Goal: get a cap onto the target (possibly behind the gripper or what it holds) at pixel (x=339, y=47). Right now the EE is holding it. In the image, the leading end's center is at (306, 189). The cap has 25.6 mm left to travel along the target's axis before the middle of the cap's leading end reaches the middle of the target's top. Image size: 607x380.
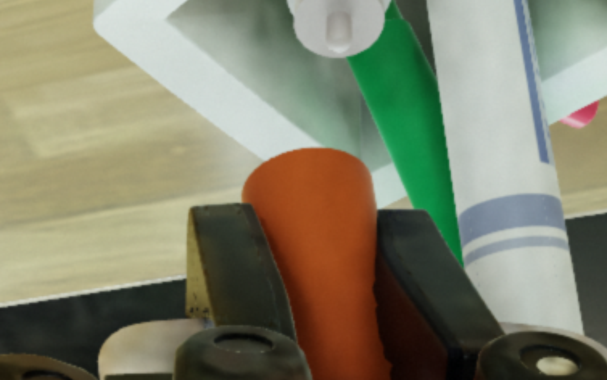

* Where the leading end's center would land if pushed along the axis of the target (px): (302, 39)
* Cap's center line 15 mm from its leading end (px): (319, 288)
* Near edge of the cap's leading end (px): (303, 146)
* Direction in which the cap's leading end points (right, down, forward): [0.00, -0.84, 0.55]
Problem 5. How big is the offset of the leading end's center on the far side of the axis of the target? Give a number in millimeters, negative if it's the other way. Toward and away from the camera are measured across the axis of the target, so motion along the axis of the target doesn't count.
-2.0
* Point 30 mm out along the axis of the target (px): (348, 226)
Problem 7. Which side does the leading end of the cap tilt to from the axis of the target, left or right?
Left
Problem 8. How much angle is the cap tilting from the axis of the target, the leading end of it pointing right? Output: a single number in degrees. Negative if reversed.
-5
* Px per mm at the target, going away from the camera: 5.5
